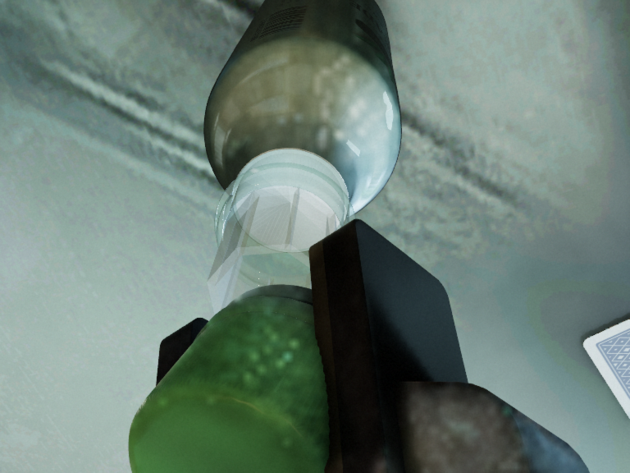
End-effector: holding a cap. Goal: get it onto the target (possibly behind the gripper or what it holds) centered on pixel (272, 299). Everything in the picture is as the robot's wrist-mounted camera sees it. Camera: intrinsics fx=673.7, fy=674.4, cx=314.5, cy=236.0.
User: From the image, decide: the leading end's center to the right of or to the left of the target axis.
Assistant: Right
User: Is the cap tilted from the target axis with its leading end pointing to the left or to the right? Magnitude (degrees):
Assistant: 15° right
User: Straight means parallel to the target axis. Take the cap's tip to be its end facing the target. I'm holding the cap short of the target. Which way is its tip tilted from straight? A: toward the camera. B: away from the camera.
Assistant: B
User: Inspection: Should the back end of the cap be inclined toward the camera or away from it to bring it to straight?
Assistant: The back end should be inclined 3° away from the camera.
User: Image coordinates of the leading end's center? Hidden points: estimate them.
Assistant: [296, 365]
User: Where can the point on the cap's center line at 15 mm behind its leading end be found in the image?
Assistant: [254, 437]
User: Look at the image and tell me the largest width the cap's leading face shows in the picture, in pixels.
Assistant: 184
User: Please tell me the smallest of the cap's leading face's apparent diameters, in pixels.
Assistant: 144
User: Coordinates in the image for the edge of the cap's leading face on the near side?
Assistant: [310, 287]
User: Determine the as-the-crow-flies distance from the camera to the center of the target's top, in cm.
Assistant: 10.5 cm
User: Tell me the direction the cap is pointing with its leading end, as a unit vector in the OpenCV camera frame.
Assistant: [0.30, -0.39, 0.87]
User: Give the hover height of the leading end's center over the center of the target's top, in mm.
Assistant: 15
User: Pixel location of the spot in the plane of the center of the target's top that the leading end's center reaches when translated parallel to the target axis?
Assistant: [303, 301]
